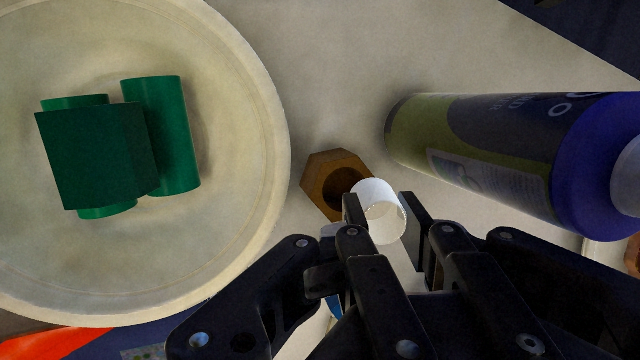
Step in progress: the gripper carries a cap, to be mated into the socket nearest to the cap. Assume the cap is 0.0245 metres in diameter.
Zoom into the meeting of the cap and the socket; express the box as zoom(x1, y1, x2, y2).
zoom(310, 140, 440, 270)
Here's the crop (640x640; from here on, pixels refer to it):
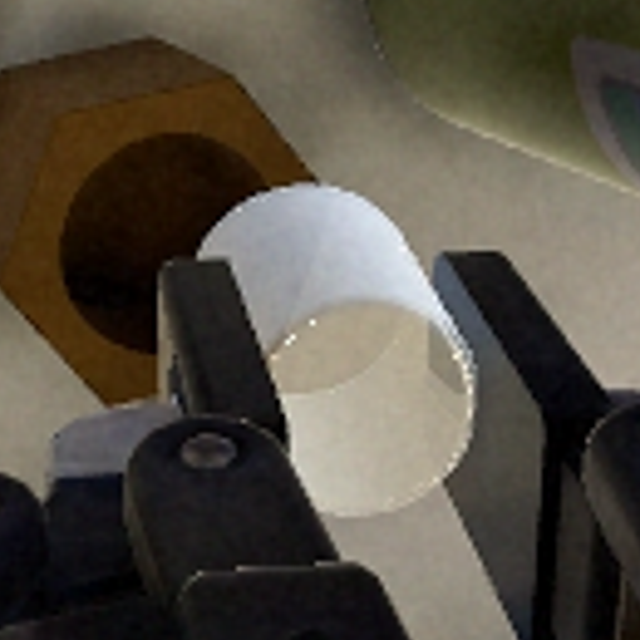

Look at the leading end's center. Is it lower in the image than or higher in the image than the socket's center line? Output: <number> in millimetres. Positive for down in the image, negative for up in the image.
-0.9

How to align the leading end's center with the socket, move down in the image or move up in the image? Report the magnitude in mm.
Down, 0.9 mm

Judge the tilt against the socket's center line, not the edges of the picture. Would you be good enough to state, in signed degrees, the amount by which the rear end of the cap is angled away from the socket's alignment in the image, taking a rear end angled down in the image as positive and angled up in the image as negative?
+2°

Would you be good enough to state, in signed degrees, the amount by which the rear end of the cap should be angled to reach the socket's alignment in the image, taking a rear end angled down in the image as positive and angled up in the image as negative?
-2°

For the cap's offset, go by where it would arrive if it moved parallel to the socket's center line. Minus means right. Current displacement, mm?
-6.2 mm

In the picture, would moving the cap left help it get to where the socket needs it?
Yes

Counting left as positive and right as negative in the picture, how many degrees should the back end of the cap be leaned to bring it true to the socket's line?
-13°

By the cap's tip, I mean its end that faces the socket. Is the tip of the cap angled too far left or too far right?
Too far right
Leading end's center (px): [301, 294]
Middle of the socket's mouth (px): [170, 245]
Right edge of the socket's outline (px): [278, 237]
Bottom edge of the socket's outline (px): [168, 354]
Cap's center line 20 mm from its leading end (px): [338, 363]
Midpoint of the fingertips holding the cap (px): [325, 339]
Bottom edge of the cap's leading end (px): [296, 400]
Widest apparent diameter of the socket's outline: 230 px
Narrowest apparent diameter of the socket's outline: 209 px
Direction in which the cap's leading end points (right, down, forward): [-0.04, -0.28, 0.96]
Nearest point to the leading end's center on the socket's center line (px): [246, 306]
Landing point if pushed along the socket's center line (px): [219, 234]
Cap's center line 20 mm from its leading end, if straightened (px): [382, 353]
